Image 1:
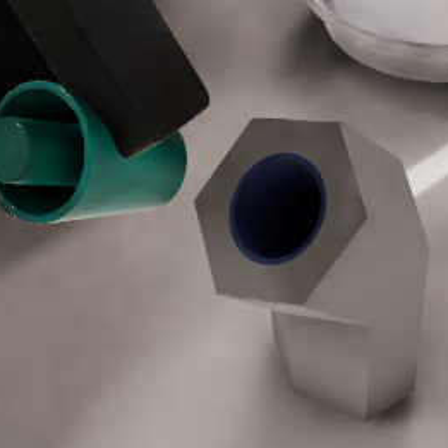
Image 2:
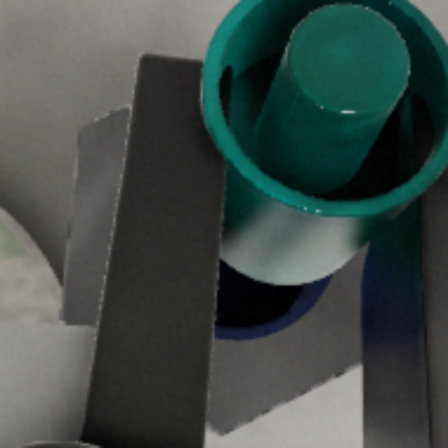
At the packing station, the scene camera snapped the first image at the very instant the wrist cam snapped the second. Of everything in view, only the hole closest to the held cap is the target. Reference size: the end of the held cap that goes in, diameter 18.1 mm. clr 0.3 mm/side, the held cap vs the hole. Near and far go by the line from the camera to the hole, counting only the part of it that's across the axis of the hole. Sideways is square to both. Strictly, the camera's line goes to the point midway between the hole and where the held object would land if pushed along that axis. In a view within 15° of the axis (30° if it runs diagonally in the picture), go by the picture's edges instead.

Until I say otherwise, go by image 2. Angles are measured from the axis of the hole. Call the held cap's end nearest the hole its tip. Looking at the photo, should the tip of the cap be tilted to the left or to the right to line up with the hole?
To the right.

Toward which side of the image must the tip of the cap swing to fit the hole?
Right

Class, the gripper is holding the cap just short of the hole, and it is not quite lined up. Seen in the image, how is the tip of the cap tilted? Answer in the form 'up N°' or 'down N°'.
down 13°

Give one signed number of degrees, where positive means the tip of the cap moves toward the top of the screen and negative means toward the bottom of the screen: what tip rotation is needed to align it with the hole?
13

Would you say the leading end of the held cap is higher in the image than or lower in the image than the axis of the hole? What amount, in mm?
Lower, 0.4 mm

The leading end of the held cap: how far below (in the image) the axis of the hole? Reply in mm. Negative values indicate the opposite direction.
0.4

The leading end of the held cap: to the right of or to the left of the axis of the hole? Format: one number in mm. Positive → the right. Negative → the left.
1.9

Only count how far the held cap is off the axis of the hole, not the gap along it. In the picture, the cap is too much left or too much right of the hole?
Too much right

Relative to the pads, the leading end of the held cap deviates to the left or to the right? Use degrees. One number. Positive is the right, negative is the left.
-2

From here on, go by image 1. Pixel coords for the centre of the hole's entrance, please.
[276, 208]

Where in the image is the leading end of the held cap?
[148, 160]

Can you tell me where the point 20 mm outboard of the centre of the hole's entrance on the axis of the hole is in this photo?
[209, 179]

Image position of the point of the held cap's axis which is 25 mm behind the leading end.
[22, 151]

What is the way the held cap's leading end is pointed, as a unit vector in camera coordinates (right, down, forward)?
[0.42, -0.05, 0.90]

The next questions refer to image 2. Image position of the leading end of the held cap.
[282, 197]

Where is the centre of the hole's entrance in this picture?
[236, 234]

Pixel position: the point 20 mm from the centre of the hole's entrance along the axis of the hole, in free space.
[249, 211]

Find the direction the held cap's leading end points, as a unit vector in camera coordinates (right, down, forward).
[-0.16, 0.48, 0.86]

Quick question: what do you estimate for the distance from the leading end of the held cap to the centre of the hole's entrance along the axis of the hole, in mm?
32.8 mm

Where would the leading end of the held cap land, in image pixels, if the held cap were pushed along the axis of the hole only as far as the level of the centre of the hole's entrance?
[255, 238]

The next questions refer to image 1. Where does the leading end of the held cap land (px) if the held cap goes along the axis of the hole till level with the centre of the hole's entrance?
[267, 211]
